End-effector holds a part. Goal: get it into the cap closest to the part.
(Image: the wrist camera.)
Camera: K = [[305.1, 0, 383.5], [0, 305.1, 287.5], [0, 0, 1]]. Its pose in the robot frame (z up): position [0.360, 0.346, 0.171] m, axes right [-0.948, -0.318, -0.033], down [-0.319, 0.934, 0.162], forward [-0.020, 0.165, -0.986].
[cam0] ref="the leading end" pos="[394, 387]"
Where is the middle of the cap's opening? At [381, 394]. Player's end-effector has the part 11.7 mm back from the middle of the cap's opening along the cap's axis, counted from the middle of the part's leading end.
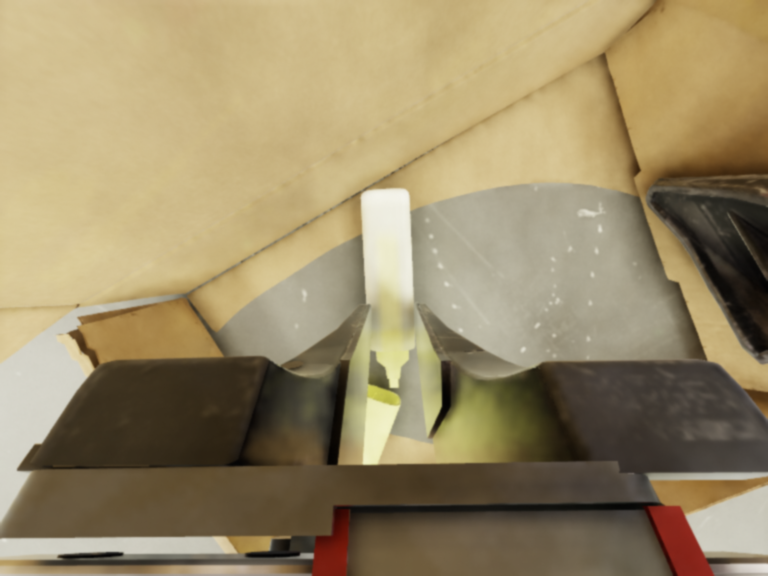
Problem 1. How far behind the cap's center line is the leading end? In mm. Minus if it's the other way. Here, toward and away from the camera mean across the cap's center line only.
-10
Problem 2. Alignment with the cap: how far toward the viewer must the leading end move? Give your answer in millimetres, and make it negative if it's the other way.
-10
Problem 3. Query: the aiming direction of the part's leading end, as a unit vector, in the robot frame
[-0.36, 0.93, -0.01]
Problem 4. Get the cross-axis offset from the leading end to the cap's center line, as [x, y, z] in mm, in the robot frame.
[3.8, 0.0, -10.2]
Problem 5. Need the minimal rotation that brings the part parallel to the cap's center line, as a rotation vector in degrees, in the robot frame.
[1, 0, -21]
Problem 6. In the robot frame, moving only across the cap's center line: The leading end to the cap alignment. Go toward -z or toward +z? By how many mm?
-z, 10 mm
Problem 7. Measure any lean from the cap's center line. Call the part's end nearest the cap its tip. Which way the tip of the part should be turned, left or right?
It should be turned to the left.
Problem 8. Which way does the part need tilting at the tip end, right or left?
Left
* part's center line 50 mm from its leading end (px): [389, 294]
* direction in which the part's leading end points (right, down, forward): [0.05, 0.98, 0.17]
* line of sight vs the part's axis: 62 degrees
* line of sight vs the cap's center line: 62 degrees
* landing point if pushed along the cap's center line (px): [387, 406]
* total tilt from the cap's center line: 21 degrees
